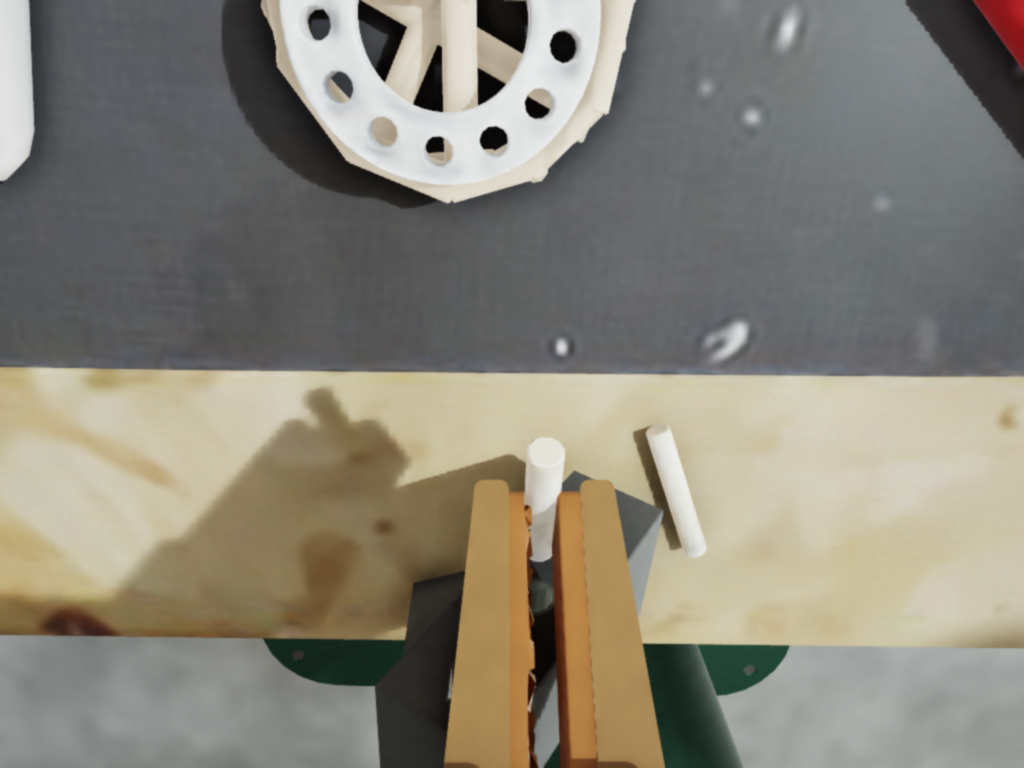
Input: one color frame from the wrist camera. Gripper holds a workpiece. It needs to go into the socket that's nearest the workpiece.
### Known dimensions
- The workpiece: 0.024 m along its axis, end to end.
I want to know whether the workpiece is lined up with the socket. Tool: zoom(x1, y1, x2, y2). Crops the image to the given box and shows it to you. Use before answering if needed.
zoom(340, 350, 720, 730)
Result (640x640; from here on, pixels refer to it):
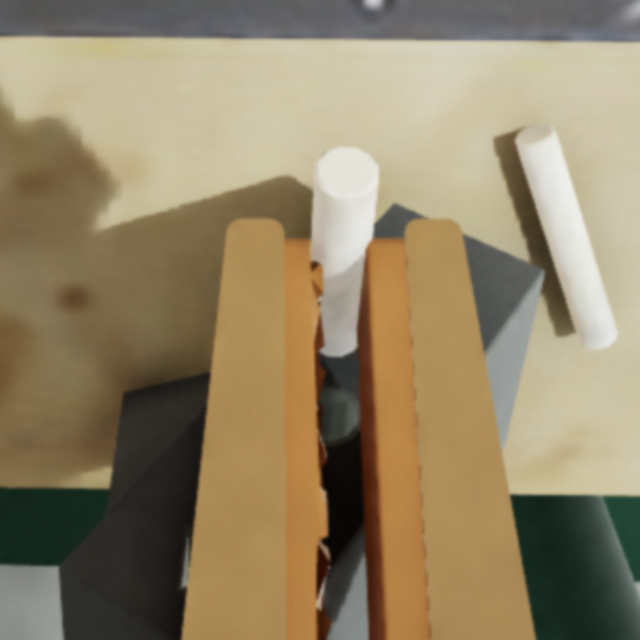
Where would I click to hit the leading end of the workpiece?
[334, 333]
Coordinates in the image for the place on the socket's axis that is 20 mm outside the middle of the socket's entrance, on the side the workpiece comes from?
[342, 241]
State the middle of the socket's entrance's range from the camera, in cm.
11.6 cm
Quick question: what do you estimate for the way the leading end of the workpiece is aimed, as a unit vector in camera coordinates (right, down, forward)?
[-0.01, 0.66, 0.75]
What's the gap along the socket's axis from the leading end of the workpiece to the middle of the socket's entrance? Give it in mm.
7.0 mm
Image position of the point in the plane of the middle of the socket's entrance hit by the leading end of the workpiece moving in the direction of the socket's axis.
[328, 389]
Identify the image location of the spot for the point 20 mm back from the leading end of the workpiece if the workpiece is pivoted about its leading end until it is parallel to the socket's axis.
[355, 149]
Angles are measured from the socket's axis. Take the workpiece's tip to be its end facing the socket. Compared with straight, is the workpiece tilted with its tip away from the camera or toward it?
It's tilted with its tip away from the camera.
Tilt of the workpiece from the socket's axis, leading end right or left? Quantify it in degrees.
Right, 1 degree
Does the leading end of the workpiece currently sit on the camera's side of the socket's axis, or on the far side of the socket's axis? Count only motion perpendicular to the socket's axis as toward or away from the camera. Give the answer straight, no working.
Far side
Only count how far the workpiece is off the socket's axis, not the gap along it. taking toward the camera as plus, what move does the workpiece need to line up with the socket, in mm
+2.8 mm
